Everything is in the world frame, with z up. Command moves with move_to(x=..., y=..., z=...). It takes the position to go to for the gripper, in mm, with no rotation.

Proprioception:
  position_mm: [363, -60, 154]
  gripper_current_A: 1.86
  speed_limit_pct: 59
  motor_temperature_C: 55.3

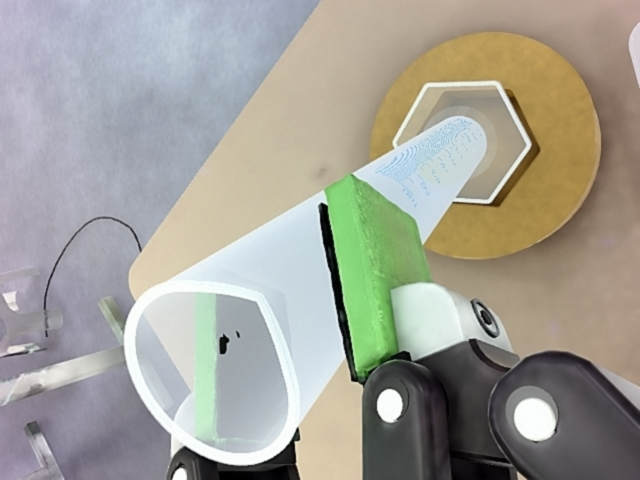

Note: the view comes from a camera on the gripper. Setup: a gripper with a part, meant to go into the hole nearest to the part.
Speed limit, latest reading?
59%
